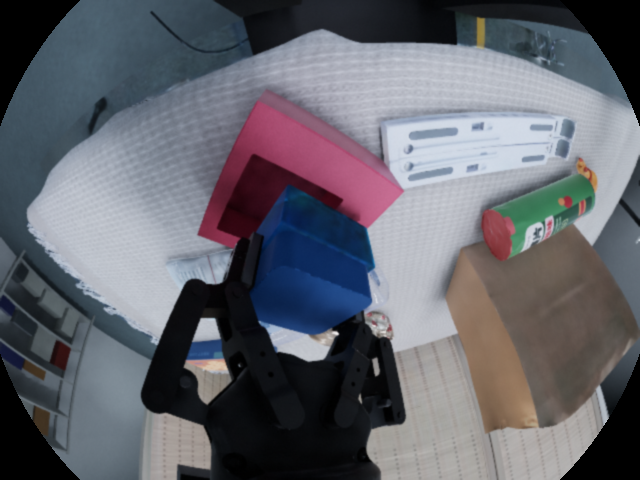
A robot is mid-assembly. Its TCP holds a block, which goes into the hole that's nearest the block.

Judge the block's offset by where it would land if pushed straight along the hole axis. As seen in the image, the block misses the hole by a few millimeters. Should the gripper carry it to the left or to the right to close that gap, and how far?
To the left, 20.1 mm
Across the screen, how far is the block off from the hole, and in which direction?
20.1 mm to the right
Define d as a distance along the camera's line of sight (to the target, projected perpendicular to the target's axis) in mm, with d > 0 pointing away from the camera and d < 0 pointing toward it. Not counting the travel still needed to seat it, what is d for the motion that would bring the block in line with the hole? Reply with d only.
-16.0
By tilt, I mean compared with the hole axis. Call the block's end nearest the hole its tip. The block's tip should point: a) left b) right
a
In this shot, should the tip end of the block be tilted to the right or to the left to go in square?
It should be tilted to the left.
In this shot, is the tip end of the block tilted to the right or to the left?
It's tilted to the right.
